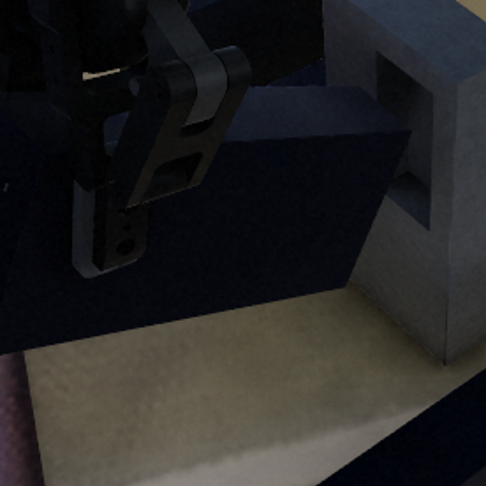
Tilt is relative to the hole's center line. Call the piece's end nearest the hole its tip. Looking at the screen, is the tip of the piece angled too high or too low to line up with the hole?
Too low
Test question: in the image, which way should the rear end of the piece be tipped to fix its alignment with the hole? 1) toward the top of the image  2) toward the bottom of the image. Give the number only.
2
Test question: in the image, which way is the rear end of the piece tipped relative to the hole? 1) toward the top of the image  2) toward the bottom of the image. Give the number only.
1
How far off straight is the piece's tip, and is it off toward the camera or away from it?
21°, away from the camera
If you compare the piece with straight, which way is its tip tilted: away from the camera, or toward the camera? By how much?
Away from the camera, 21 degrees
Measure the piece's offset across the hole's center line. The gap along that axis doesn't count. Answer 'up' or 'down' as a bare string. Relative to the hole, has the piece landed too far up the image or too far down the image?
down
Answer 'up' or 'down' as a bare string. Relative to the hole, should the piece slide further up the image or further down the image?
up
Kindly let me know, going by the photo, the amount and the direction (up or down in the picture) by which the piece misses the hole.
Down, 5.4 mm
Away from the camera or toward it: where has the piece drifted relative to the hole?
Toward it
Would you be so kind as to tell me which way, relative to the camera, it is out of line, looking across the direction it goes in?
Toward the camera
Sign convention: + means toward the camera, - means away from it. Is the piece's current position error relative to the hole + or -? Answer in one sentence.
The error is +.
